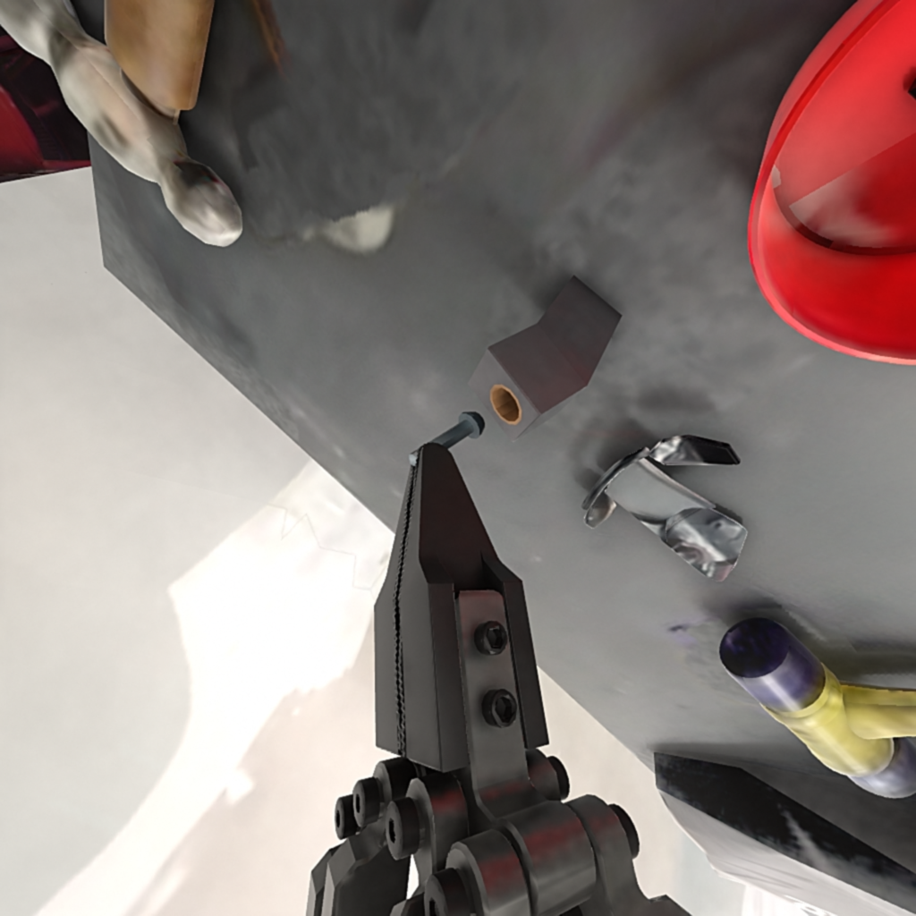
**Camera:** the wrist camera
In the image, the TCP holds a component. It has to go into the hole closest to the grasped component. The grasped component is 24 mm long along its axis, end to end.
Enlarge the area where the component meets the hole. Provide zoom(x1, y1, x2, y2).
zoom(400, 330, 580, 510)
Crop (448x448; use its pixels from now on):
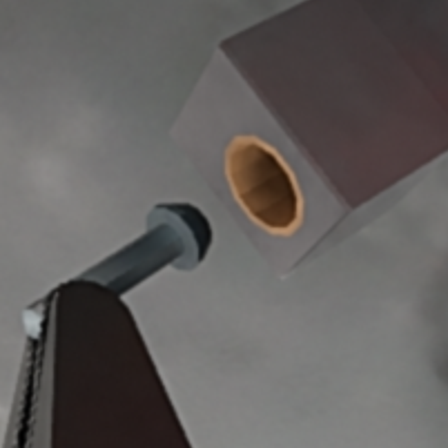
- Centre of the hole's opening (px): [262, 186]
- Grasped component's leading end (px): [196, 223]
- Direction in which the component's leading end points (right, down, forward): [0.69, -0.48, 0.54]
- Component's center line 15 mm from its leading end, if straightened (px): [83, 289]
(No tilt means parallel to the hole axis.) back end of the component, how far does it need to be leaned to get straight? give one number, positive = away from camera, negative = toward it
+7°
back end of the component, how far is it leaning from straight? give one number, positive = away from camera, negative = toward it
-7°
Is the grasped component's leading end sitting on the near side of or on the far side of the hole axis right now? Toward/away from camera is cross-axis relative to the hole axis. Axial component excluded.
Far side
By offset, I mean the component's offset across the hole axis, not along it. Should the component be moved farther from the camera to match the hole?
No
